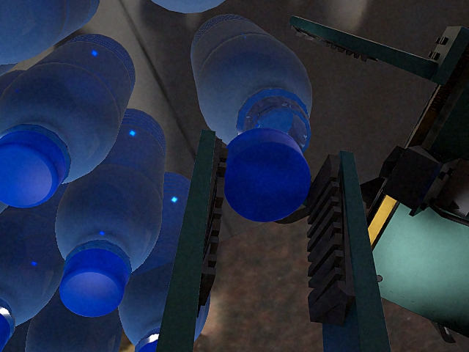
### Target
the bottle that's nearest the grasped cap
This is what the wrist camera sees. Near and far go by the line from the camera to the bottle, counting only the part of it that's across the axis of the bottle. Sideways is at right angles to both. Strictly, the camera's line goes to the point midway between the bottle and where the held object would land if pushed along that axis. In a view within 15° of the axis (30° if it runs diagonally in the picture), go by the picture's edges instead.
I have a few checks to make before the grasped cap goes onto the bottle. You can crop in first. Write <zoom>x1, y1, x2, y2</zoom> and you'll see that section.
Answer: <zoom>150, 40, 350, 240</zoom>
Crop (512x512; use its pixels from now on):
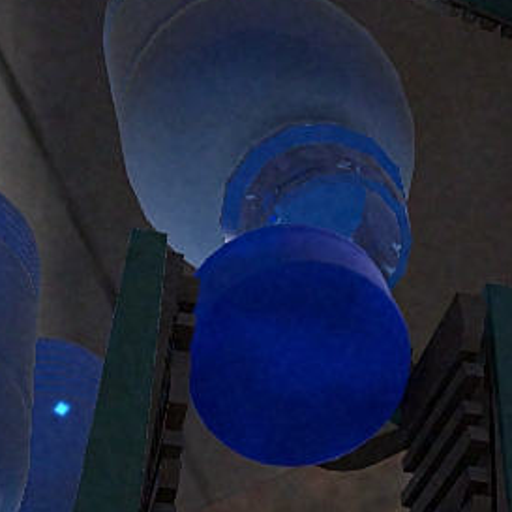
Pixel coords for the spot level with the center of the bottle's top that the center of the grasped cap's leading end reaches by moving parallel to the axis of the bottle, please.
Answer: (255, 260)
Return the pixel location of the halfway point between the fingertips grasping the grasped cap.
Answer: (305, 325)
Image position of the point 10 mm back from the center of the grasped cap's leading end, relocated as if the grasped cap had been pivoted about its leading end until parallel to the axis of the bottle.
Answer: (298, 359)
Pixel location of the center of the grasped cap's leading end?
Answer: (284, 327)
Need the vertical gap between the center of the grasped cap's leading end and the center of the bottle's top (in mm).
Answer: 25.4 mm
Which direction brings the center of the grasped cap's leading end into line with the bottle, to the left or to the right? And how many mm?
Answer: Right, 11.7 mm
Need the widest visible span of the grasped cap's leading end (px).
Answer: 219 px
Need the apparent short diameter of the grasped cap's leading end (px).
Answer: 195 px
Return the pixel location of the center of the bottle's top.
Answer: (335, 248)
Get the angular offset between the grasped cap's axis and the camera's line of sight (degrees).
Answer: 27°
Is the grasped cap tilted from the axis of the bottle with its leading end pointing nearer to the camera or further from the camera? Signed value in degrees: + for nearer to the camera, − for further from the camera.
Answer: 1
